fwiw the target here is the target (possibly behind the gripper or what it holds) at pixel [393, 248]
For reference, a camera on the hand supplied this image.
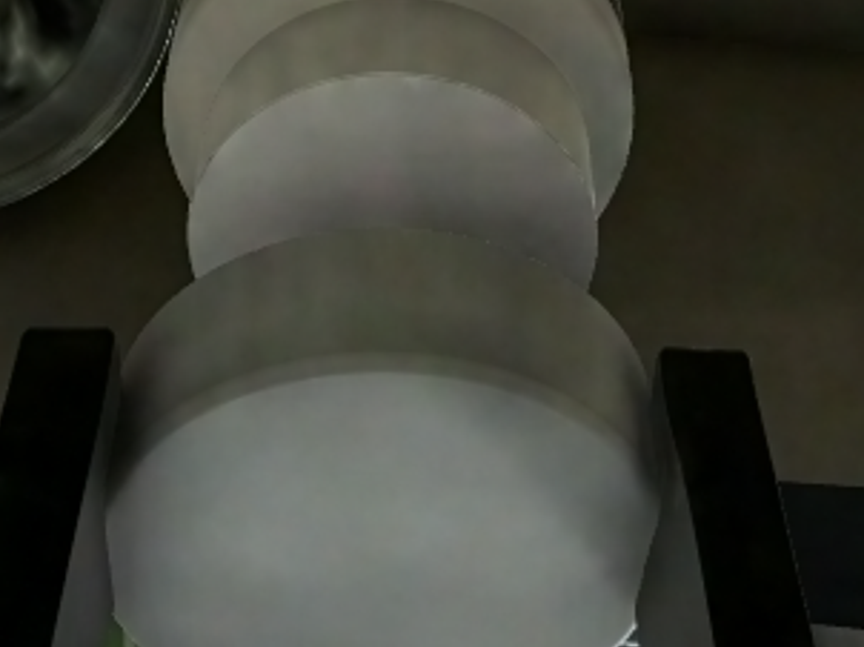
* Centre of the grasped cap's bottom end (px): (384, 431)
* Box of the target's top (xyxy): [190, 76, 598, 399]
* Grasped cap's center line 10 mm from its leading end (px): (383, 517)
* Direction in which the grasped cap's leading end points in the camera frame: [-0.04, -0.67, 0.74]
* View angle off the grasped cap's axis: 46°
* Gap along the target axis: 26.0 mm
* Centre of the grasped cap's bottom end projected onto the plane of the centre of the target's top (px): (393, 250)
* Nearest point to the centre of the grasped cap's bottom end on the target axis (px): (385, 429)
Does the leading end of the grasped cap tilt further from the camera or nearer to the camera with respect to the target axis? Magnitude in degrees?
Nearer, 2°
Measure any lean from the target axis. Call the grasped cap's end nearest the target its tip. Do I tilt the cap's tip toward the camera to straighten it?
No.
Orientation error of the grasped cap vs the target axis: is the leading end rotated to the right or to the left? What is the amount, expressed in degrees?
Left, 1°
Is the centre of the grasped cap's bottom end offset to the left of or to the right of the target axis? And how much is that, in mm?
0.0 mm
